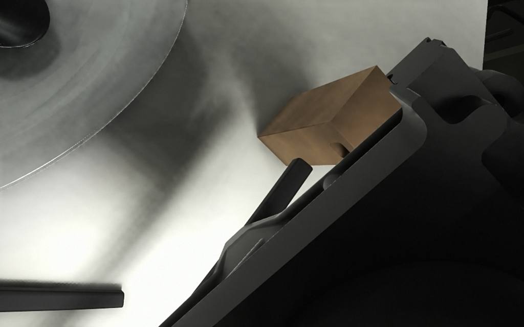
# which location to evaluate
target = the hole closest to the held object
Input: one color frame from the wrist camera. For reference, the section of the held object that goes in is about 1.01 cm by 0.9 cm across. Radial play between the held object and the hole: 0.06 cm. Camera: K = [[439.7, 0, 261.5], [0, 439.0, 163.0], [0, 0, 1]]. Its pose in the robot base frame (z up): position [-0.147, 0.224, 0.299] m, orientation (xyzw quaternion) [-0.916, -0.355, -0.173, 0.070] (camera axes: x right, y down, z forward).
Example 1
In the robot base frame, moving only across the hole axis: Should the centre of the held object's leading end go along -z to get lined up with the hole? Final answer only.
no
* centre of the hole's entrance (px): (341, 150)
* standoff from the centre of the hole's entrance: 15.6 mm

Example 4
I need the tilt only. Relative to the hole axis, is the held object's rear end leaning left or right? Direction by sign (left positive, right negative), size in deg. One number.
-3
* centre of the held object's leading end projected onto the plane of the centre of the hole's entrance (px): (323, 138)
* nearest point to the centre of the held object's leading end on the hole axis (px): (320, 176)

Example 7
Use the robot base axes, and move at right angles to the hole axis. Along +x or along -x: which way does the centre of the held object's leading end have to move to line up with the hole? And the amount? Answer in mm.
+x, 8.3 mm
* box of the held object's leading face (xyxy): [293, 156, 313, 170]

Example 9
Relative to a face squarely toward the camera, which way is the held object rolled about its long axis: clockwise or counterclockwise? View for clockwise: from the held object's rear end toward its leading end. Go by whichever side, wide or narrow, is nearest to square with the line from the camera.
clockwise

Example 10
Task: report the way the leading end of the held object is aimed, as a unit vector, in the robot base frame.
[-0.05, 1.00, -0.02]
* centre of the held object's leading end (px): (303, 163)
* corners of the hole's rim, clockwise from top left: (327, 143), (340, 141), (355, 157), (341, 158)

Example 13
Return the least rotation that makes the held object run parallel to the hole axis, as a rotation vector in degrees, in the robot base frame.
[1, 0, -3]
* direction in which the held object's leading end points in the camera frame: [0.58, -0.77, 0.26]
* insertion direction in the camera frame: [0.63, -0.74, 0.25]
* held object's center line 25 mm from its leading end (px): (271, 207)
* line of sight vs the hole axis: 68°
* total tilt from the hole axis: 3°
